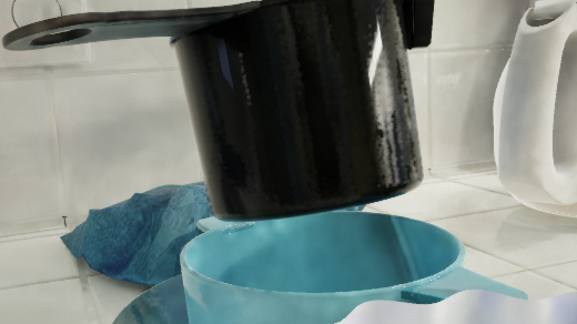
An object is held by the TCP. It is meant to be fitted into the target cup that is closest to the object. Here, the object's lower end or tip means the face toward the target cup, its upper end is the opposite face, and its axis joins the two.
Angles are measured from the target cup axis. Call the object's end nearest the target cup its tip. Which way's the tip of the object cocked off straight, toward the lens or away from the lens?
Toward

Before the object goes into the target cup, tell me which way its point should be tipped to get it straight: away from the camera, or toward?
Away

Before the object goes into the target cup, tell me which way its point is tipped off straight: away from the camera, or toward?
Toward

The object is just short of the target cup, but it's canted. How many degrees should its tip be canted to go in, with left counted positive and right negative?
+7°
